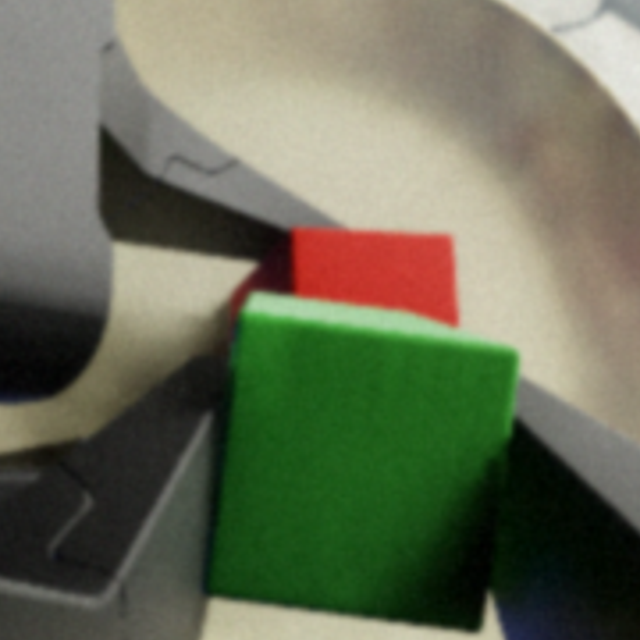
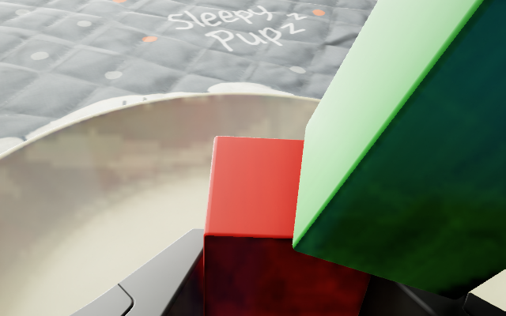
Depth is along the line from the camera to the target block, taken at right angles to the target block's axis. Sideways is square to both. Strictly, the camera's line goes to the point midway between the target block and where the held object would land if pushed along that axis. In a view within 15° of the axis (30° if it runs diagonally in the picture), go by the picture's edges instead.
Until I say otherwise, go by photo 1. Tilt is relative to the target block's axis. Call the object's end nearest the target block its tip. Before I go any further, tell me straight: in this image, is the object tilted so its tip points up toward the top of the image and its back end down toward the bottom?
Yes

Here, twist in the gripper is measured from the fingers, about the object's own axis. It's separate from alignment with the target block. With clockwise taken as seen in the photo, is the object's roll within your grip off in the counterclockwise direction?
No

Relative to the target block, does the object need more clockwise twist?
No.

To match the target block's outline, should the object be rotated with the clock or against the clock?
against

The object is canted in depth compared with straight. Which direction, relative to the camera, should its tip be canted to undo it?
Toward the camera

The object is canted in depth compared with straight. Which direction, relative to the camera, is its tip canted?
Away from the camera

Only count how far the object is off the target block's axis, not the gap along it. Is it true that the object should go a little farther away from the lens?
Yes

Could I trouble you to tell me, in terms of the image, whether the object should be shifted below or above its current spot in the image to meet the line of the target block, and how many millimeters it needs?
Above, 6.4 mm

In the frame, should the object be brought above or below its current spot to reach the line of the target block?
Above

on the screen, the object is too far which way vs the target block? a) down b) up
a
